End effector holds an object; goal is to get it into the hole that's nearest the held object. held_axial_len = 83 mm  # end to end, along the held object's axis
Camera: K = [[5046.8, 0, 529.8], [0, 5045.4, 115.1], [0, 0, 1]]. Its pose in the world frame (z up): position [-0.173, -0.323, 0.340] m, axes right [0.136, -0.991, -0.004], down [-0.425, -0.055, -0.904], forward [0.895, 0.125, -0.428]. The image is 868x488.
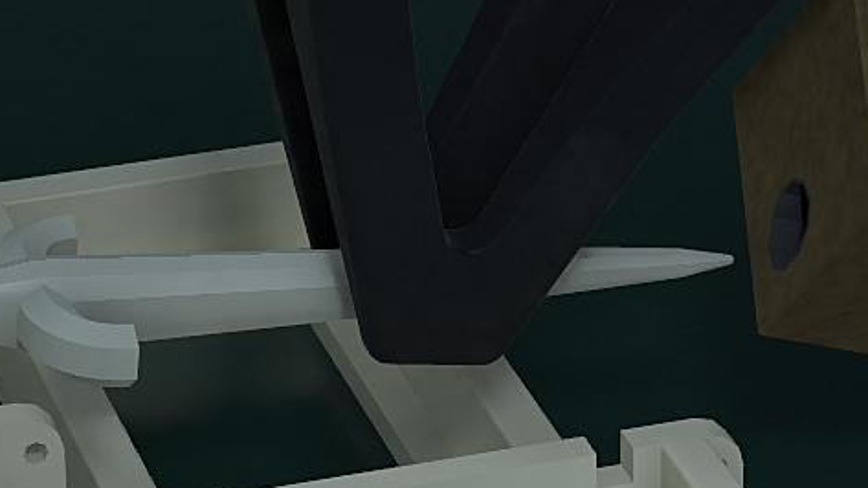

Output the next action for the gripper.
Tilt the object's rear end 13 deg toward the top of the picture and 5 deg toward the viewer, pivoting on its leading end. Move the object 4.8 mm toward the top of the picture and 5.7 mm toward the viewer. Then guide it straight in.
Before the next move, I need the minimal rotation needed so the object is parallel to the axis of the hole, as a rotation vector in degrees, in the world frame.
[13, 6, 0]
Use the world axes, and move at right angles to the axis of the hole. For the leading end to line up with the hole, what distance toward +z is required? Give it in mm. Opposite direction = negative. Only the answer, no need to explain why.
6.2
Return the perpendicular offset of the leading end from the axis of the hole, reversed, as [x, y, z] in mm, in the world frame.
[-2.3, -3.4, 6.2]
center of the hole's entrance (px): (789, 225)
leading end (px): (731, 259)
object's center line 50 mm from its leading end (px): (287, 286)
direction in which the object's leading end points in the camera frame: [0.95, -0.05, 0.30]
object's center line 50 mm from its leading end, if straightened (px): (306, 182)
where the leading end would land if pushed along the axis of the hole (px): (759, 264)
